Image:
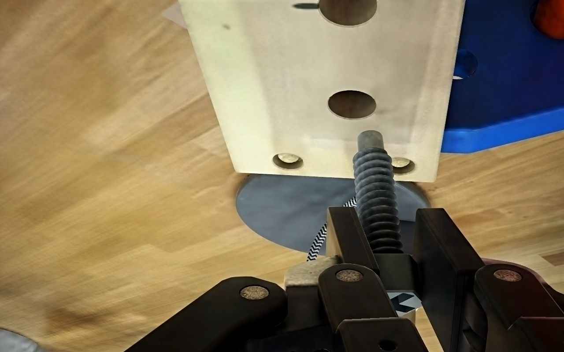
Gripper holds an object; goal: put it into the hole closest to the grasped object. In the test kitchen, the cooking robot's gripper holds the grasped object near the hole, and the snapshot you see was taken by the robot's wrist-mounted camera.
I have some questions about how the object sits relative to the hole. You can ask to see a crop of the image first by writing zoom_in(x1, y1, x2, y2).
zoom_in(260, 70, 490, 300)
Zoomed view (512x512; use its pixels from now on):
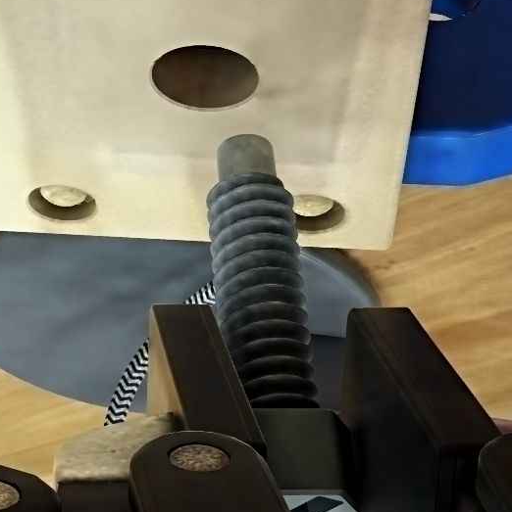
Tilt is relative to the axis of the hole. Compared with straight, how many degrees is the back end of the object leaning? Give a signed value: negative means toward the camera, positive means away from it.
-2°
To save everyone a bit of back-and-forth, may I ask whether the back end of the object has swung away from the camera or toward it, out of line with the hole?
Toward
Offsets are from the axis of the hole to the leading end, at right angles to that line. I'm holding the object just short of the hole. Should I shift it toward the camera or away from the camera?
I should shift it toward the camera.
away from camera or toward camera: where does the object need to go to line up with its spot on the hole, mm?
toward camera, 3.4 mm
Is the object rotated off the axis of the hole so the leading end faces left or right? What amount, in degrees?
Left, 8 degrees
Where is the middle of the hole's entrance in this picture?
(204, 79)
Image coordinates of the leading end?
(244, 148)
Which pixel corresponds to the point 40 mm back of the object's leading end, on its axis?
(274, 428)
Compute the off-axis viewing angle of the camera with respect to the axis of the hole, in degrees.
54 degrees
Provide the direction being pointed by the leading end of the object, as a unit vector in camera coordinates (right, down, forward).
[-0.02, -0.85, 0.53]
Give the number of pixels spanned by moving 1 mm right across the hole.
7.6
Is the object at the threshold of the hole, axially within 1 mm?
No
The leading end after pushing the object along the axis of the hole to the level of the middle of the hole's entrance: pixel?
(247, 97)
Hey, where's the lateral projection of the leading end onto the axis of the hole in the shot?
(200, 130)
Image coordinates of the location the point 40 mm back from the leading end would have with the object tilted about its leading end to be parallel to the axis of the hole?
(223, 431)
